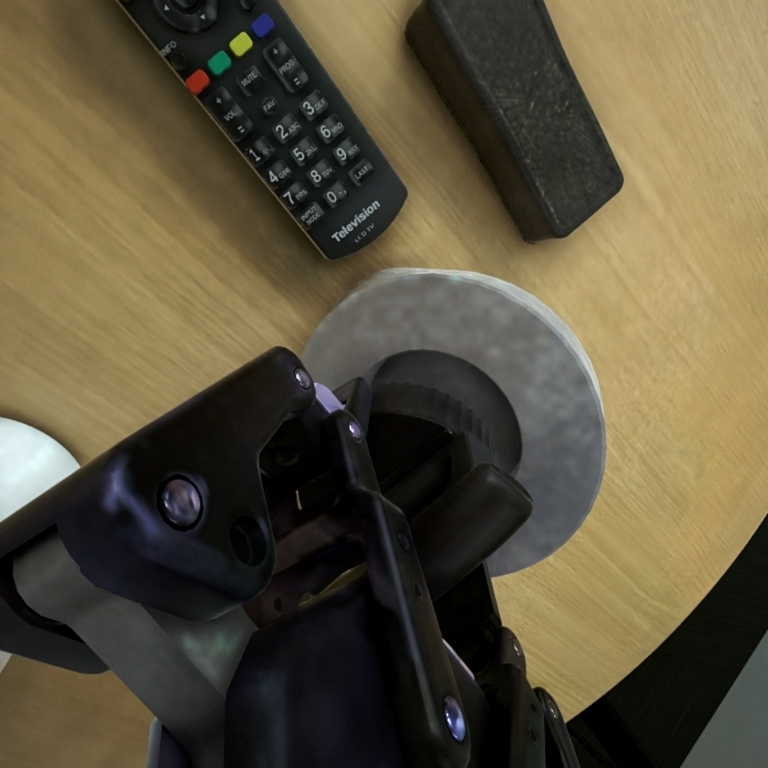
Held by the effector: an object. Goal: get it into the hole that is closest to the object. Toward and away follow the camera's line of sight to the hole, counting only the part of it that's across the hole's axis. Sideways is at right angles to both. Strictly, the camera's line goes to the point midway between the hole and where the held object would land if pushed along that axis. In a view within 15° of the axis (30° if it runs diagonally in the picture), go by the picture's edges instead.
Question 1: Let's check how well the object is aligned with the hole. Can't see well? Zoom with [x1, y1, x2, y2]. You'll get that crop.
[180, 250, 570, 640]
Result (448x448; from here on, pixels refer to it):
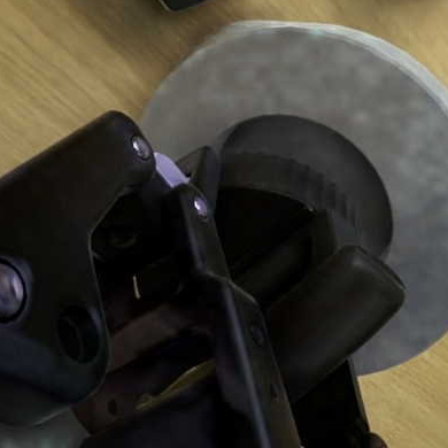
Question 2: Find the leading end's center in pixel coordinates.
(256, 246)
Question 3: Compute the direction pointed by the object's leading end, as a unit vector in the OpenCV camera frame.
[0.16, -0.42, 0.89]
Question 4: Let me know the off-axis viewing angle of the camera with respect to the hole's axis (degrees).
29°
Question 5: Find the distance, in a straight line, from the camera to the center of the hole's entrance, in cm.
17.3 cm
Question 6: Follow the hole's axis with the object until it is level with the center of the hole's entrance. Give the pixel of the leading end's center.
(266, 234)
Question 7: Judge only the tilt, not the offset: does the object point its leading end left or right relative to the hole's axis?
left
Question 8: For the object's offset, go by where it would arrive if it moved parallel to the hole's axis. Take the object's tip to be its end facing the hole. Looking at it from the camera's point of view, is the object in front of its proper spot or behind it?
behind
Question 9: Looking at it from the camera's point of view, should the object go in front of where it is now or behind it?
front
